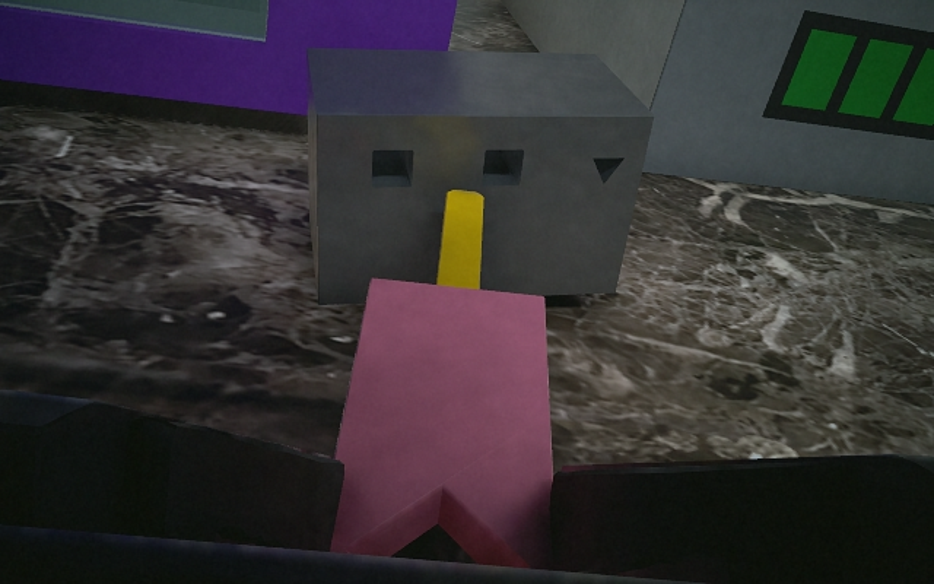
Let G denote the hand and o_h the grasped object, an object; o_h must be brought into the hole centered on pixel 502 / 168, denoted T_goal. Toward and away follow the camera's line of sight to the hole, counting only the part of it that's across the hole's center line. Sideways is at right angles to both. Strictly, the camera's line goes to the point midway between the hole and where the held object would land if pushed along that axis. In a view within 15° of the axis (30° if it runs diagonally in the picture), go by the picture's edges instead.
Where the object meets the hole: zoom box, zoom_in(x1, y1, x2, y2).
zoom_in(340, 70, 540, 270)
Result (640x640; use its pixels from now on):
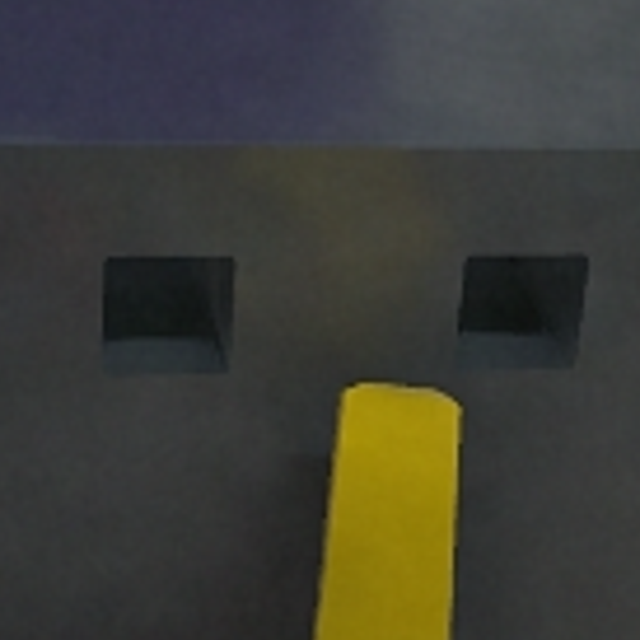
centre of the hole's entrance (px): (521,313)
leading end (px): (396,418)
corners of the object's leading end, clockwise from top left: (353,371), (450,382), (439,463), (344,452)
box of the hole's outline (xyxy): [452, 254, 590, 371]
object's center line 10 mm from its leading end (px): (389,514)
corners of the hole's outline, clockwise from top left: (465,254), (590,254), (574,370), (452,371)
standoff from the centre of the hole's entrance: 6 mm
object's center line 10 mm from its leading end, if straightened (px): (431,500)
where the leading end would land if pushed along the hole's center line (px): (377,372)
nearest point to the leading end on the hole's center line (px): (544,357)
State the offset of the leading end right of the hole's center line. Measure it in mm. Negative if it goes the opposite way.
-9
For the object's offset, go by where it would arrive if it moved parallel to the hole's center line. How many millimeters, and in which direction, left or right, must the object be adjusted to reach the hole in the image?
9 mm, right
